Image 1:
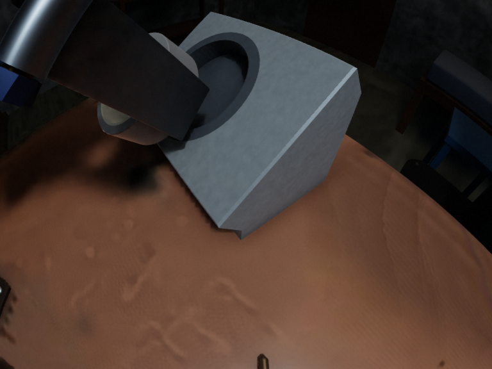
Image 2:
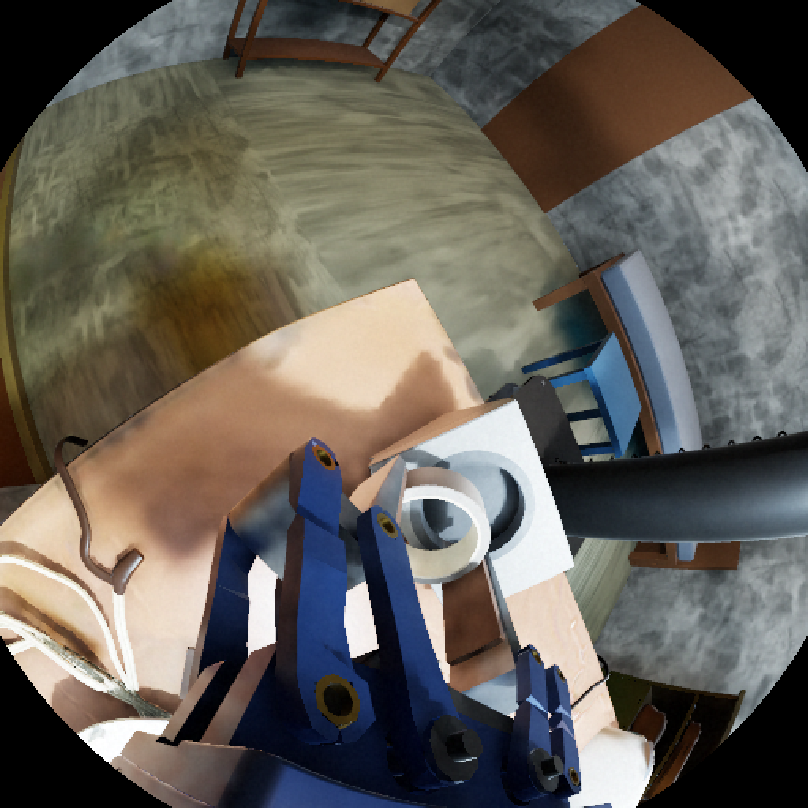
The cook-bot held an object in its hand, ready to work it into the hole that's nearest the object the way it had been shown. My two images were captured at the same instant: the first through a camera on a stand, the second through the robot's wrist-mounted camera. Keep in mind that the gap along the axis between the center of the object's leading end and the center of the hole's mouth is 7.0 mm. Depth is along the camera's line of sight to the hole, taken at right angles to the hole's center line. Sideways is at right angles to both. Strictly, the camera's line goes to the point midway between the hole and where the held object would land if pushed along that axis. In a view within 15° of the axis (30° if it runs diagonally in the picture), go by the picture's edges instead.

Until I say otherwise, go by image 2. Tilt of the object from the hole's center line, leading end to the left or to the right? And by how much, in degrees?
1.0 degrees right
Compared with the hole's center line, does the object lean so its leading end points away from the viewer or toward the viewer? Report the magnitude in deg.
6.1 degrees toward
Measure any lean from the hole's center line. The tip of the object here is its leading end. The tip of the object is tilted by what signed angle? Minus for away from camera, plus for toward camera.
+6.1°
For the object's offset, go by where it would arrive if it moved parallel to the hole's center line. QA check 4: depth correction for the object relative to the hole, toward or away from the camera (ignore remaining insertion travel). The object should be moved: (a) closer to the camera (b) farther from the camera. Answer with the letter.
b
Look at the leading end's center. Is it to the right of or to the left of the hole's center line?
left
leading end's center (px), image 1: [158, 96]
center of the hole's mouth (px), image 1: [200, 81]
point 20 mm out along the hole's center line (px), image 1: [169, 56]
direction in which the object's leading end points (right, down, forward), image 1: [0.44, 0.12, 0.89]
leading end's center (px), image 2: [430, 516]
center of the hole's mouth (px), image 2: [473, 512]
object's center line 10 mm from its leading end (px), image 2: [429, 528]
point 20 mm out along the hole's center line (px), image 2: [479, 532]
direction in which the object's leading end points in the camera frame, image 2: [0.10, -0.18, 0.98]
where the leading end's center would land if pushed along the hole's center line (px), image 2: [430, 509]
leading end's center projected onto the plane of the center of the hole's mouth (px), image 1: [168, 102]
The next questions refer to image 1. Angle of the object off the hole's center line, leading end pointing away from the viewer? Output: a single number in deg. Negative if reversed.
+5.4
